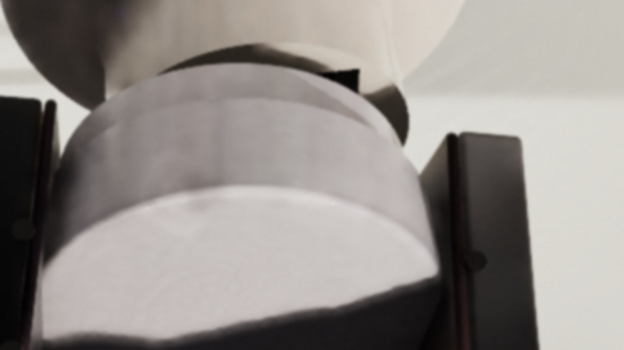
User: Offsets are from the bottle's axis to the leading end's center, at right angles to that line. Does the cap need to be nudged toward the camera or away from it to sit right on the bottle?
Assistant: Toward it
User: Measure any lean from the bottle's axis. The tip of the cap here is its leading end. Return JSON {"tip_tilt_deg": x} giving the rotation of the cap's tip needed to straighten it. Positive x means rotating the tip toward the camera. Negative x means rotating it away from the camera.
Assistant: {"tip_tilt_deg": 4}
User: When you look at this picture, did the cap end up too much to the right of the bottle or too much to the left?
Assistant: left
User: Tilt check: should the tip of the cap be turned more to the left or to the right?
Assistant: left
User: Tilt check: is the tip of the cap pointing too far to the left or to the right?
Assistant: right
